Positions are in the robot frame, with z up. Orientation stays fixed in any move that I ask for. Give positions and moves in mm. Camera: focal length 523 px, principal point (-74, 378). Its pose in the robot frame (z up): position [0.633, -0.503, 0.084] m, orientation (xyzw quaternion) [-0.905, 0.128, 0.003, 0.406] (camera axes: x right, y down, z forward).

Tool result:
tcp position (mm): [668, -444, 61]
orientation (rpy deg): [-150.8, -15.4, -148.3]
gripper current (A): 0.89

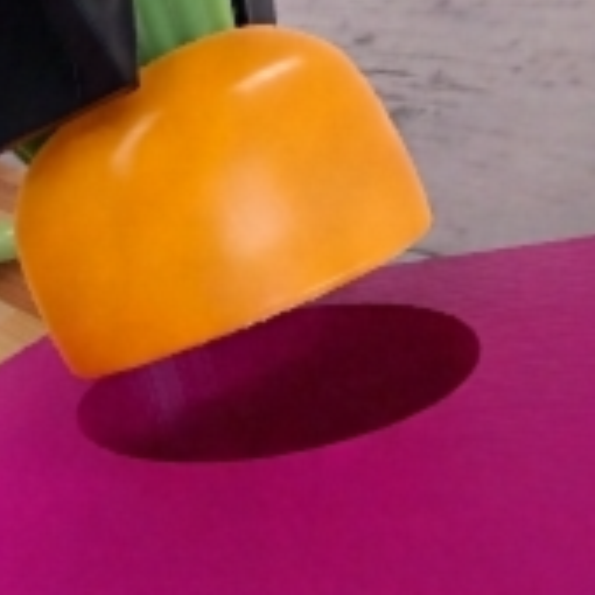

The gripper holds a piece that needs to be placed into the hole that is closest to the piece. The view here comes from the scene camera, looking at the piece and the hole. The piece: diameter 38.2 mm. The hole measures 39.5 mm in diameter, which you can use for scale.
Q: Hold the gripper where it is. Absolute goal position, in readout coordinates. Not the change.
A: [668, -444, 61]
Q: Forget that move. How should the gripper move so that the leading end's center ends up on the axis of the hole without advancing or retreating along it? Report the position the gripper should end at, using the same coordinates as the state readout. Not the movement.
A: [667, -445, 61]
